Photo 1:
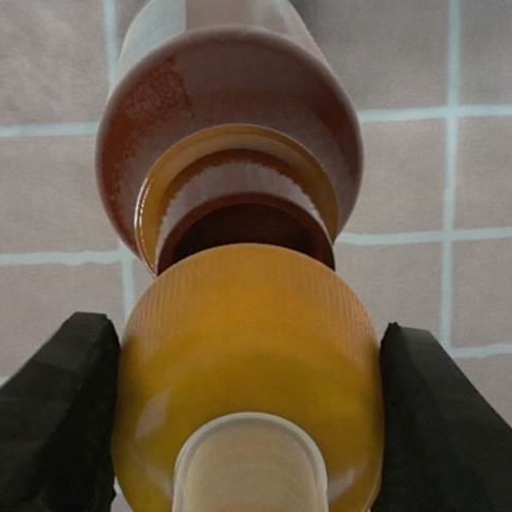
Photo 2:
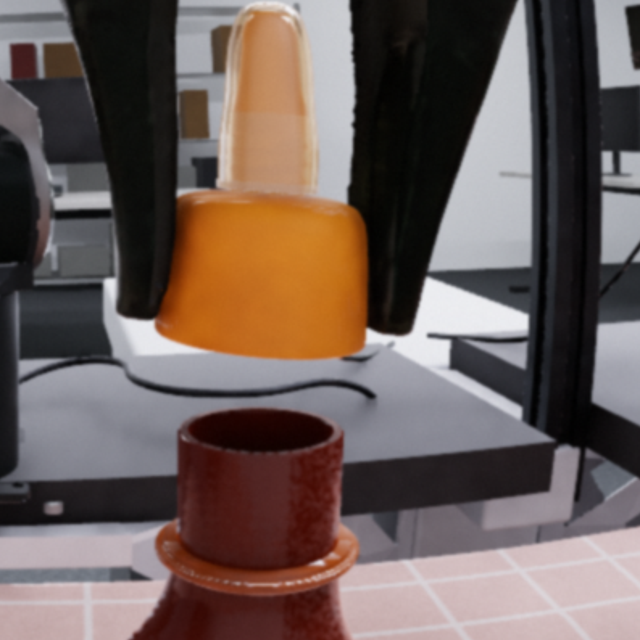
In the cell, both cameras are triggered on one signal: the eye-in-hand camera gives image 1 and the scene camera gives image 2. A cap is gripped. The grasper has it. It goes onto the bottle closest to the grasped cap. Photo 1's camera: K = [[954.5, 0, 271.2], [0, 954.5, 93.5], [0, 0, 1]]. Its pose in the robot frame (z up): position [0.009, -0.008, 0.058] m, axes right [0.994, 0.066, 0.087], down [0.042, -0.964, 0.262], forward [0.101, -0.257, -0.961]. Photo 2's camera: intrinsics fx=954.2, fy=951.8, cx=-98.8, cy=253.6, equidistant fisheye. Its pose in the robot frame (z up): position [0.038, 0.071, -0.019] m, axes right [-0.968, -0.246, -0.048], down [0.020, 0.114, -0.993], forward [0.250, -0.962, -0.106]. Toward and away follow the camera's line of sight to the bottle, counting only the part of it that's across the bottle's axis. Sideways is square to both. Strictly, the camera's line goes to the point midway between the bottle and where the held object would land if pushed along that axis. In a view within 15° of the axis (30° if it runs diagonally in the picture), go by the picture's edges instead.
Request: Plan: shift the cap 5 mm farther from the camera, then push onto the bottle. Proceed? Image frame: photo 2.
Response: Not yet. That move goes the wrong way. Tilt the cap's rear end 5° left, pivoting on its leading end. Move the cap 5 mm closer to the camera. Then guide it straight on.
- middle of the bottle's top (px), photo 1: (246, 276)
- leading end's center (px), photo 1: (249, 360)
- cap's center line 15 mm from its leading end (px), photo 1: (247, 433)
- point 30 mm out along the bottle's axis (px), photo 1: (264, 402)
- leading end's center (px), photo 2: (259, 337)
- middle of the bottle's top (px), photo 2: (261, 428)
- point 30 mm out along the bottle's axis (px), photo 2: (263, 223)
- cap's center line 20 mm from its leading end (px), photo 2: (269, 203)
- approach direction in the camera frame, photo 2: [0.05, 0.99, 0.11]
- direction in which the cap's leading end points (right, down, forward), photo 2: [-0.03, 0.99, 0.11]
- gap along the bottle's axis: 13 mm
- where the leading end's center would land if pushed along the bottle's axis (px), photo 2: (257, 418)
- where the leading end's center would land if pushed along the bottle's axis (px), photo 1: (243, 311)
